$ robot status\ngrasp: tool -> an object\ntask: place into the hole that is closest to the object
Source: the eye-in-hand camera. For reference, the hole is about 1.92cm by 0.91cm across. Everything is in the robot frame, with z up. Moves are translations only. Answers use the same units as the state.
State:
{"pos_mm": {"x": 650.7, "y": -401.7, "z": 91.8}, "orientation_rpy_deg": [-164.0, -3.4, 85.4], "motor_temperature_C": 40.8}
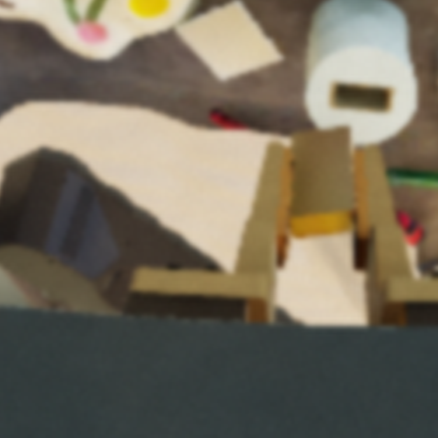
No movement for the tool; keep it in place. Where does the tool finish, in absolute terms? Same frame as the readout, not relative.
{"x": 650.7, "y": -401.7, "z": 91.8}
